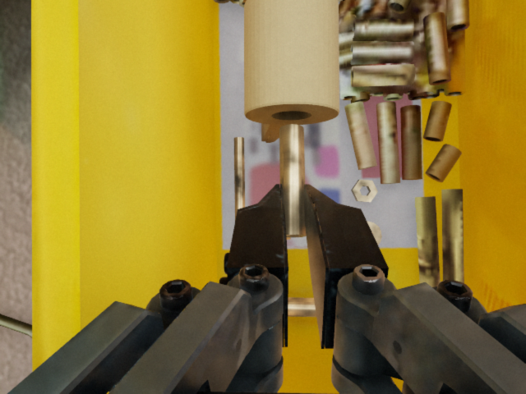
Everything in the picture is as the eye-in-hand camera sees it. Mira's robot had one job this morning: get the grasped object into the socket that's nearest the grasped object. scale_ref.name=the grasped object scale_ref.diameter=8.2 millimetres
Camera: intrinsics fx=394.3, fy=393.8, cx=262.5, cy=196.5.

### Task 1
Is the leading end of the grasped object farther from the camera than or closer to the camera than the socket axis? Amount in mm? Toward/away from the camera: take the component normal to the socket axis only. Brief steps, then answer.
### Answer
Leading end at [291, 128], socket at [291, 115]
Gap along the axis ≈ 3.0 mm
Pushed straight in, it lands at [291, 120]
Its miss has a component of 4.6 px farther from the camera
Scale that way ≈ 0.66 px/mm
Offset = 4.6 / 0.66 = 7.0 mm
Final answer: 7.0 mm farther

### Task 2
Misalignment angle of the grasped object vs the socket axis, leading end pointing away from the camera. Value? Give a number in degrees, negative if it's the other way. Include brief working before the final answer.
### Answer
If it were straight, the grasped object would be seen about 79° from end-on
It's seen about 68° from end-on
Its tail end leans 79 - 68 = 11° closer to the camera, so its leading end points farther from the camera
Final answer: 11

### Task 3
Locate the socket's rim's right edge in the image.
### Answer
[311, 115]

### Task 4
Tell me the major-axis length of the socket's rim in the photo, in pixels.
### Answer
41

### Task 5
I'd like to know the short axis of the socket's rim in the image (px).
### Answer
9

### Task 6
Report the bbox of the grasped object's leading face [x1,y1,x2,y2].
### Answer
[279, 124, 303, 133]

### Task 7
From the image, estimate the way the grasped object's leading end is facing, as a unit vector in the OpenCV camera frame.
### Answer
[0.00, -0.98, 0.21]

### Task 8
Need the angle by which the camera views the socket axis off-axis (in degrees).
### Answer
77

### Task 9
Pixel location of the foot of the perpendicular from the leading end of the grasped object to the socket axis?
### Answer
[291, 124]
